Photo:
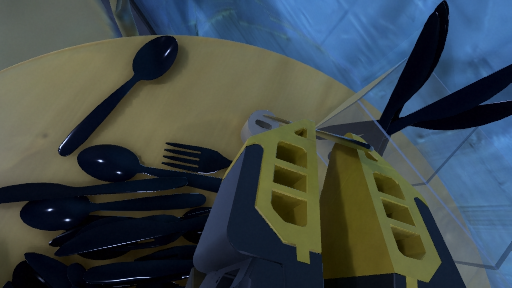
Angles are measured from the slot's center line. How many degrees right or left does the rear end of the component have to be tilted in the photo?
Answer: 2° right.
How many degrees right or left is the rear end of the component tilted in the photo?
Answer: 2° left.
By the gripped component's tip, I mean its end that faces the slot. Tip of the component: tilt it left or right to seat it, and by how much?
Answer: Left by 2°
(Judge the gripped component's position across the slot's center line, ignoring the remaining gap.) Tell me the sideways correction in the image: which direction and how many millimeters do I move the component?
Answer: Right, 1.4 mm
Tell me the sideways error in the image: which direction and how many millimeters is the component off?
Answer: Left, 1.4 mm
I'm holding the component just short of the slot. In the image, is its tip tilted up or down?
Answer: Up
